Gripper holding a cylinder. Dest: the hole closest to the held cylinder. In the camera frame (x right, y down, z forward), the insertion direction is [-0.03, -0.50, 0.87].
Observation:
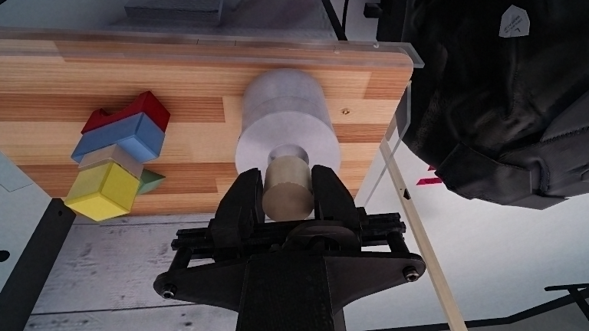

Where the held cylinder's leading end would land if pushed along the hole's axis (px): [287, 152]
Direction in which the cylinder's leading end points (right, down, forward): [-0.02, -0.49, 0.87]
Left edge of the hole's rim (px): [267, 162]
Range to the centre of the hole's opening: 20.3 cm
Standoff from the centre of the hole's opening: 30.7 mm
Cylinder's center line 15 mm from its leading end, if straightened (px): [288, 188]
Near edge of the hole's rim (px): [288, 143]
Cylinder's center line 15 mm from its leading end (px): [288, 188]
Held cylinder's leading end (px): [288, 174]
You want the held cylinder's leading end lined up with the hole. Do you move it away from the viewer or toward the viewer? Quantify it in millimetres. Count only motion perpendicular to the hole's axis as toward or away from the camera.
8.0 mm away
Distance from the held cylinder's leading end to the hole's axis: 8.0 mm
